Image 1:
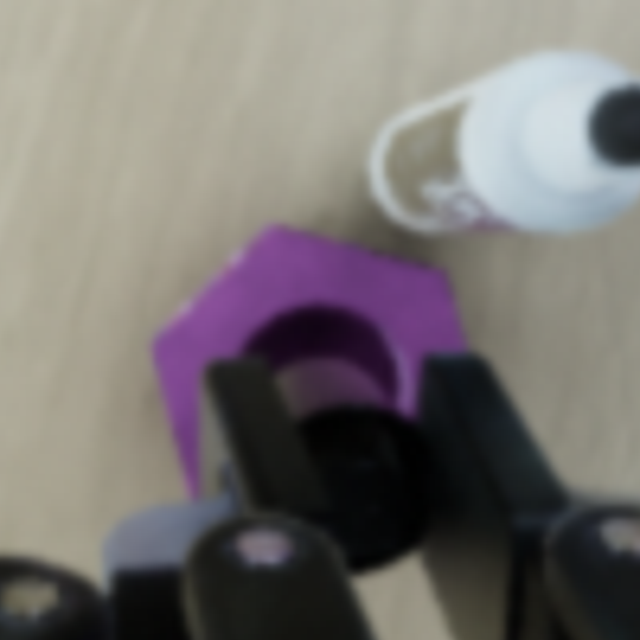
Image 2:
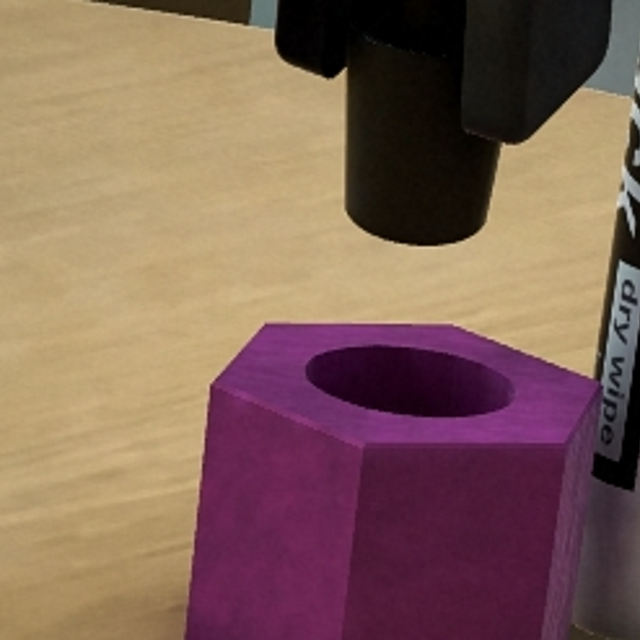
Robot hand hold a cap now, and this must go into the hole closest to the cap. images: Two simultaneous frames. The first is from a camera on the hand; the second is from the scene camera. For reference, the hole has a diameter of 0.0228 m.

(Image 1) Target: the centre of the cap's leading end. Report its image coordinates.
[319, 420]
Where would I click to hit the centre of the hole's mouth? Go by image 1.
[320, 394]
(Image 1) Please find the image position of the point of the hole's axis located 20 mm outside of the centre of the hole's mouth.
[332, 414]
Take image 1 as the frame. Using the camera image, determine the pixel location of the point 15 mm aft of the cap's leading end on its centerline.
[340, 465]
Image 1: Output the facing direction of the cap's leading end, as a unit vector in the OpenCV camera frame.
[-0.01, -0.17, 0.99]
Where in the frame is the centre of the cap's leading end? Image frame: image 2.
[415, 212]
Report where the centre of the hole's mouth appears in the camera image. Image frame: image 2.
[410, 380]
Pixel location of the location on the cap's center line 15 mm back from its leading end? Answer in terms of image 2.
[429, 84]
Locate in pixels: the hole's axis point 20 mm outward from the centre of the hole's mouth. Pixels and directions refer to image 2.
[432, 201]
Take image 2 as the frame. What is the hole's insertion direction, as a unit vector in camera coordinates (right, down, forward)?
[-0.11, 0.92, 0.37]
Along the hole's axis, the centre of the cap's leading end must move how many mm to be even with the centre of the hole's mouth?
18.7 mm
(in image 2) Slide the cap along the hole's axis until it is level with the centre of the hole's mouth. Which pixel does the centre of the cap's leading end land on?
[395, 379]
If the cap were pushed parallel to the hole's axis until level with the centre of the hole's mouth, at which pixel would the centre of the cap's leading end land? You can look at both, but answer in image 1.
[309, 402]
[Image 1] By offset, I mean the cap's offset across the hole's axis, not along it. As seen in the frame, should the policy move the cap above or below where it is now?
Above
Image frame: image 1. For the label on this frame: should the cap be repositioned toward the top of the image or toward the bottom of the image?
Top
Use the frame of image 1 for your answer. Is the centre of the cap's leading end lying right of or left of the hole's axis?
Left
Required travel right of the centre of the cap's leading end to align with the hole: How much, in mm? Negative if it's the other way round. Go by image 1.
+1.4
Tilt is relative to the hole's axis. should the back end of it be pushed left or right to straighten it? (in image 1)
left
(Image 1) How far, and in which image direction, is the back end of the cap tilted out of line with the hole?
4.5° to the right
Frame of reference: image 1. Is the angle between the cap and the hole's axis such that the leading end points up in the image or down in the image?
Up
